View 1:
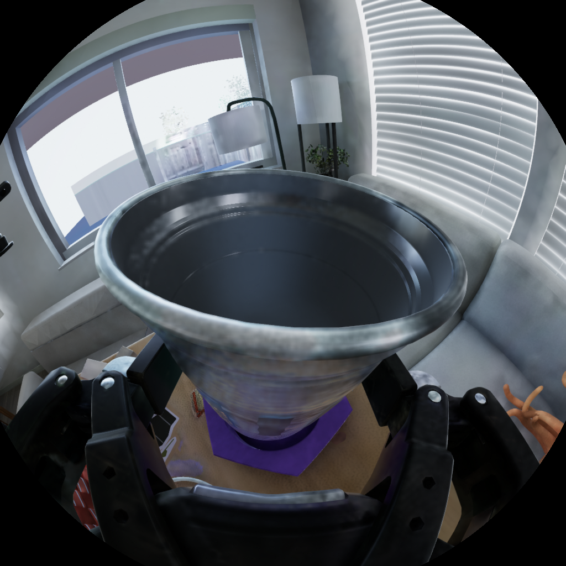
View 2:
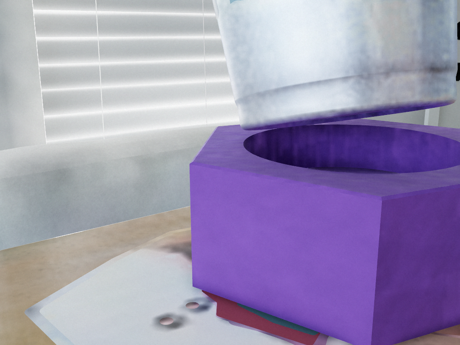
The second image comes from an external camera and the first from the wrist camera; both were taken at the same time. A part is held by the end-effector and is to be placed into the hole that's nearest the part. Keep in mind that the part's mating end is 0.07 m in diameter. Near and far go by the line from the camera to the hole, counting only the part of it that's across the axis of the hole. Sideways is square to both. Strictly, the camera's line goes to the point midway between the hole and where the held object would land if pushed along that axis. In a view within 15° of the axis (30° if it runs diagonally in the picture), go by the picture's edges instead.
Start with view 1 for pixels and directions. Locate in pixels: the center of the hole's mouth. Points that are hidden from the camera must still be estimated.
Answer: (269, 400)
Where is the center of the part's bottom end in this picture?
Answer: (267, 392)
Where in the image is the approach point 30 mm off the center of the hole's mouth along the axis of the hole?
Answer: (259, 387)
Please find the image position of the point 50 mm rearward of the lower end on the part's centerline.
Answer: (270, 352)
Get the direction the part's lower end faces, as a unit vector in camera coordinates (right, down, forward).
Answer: [-0.09, 0.79, 0.61]
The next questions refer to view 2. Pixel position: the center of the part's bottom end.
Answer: (344, 118)
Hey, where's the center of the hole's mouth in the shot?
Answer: (353, 144)
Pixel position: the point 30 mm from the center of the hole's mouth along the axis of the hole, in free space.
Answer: (358, 49)
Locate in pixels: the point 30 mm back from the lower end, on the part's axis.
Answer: (334, 24)
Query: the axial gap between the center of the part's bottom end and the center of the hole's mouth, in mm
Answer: 8.6 mm
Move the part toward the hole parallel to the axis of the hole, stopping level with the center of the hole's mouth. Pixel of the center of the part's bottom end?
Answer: (343, 144)
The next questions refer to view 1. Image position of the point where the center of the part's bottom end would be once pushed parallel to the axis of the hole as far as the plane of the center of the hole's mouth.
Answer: (269, 396)
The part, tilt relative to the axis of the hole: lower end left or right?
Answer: left
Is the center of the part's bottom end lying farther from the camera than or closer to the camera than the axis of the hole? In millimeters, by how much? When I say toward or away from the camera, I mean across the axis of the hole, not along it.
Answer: farther, 2.9 mm
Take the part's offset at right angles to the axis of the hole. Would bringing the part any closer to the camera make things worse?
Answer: No
